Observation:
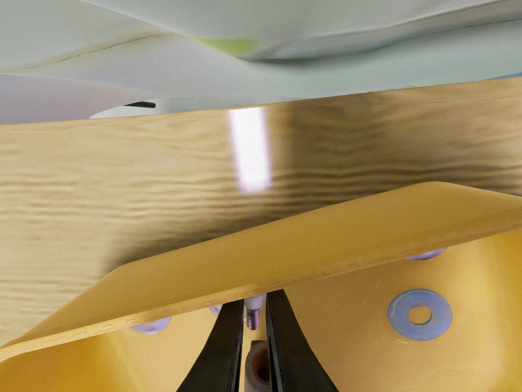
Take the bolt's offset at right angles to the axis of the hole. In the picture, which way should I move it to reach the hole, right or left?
right

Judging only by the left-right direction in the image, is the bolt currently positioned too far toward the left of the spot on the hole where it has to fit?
Yes

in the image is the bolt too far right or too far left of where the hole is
too far left

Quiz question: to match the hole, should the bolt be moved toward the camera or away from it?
Toward it

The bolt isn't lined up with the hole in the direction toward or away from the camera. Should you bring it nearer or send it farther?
Nearer

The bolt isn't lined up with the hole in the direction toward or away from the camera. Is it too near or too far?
Too far
